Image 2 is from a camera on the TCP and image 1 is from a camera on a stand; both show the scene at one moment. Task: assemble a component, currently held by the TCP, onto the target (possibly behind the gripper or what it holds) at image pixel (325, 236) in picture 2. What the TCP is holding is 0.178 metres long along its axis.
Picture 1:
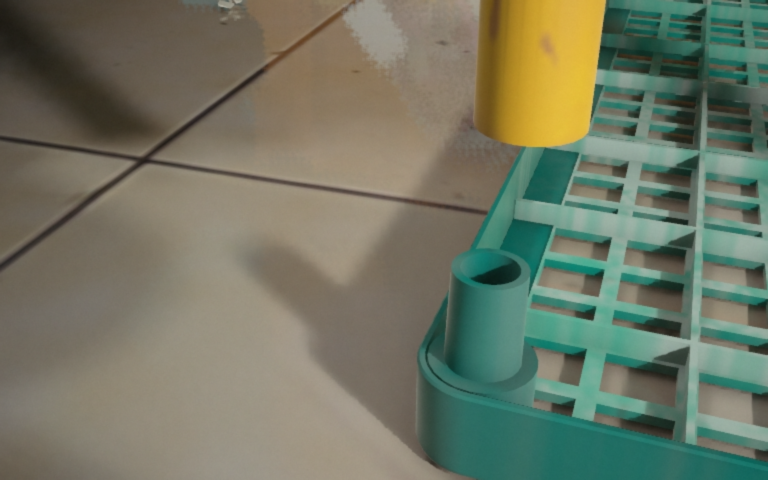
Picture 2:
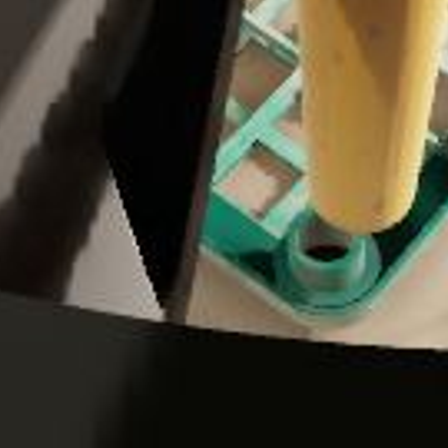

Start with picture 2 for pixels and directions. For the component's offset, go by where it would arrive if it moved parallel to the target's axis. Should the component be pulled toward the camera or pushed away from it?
pulled

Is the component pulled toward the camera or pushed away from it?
pushed

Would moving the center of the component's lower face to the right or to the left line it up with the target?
left

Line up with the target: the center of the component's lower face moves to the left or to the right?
left
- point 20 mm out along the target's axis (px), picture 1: (499, 176)

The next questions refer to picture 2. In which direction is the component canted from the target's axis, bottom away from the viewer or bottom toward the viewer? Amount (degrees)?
away, 1 degree

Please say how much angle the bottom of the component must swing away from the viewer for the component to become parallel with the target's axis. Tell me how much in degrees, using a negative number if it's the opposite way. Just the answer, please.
-1
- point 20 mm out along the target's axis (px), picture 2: (324, 211)
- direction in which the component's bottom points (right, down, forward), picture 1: [0.00, 0.86, 0.51]
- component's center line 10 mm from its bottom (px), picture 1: (535, 66)
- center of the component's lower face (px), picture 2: (361, 187)
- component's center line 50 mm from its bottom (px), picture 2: (366, 102)
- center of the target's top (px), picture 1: (490, 268)
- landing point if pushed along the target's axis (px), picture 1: (513, 285)
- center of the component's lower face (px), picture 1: (530, 123)
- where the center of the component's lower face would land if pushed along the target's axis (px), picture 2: (360, 230)
